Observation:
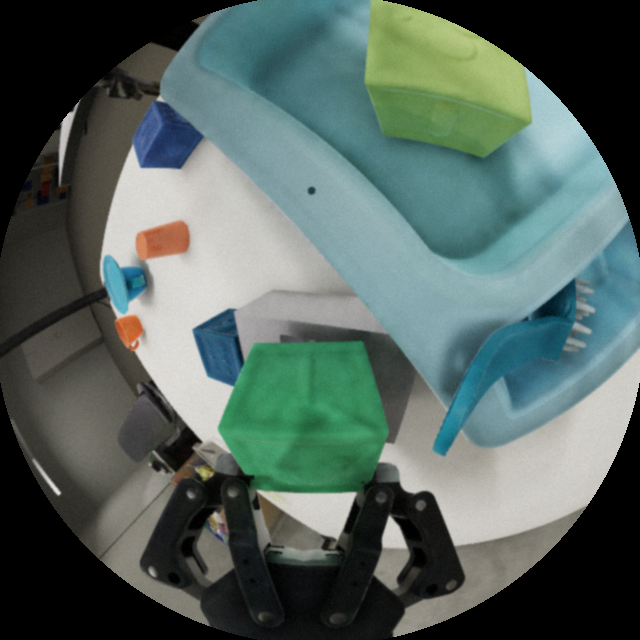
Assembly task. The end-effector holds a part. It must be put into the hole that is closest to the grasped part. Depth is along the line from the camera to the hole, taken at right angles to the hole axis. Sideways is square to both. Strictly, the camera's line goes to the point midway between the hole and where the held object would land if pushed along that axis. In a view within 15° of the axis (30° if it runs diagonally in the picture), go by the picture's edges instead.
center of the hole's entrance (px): (321, 377)
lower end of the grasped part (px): (310, 382)
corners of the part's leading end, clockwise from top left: (252, 341), (363, 339), (356, 412), (269, 412)
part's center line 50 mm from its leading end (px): (305, 465)
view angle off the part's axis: 43 degrees
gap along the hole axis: 21.1 mm
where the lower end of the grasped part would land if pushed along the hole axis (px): (323, 361)

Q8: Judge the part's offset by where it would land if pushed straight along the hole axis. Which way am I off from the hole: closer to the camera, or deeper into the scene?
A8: Closer to the camera.

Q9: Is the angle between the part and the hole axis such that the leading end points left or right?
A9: left

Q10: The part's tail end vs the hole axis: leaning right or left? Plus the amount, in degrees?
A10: right, 20 degrees

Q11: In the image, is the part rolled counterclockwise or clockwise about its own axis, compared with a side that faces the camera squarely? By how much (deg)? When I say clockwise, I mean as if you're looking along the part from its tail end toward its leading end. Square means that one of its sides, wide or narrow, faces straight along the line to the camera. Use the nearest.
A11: counterclockwise, 5 degrees

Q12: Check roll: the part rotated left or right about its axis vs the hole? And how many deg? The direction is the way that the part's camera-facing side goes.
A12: 0 degrees
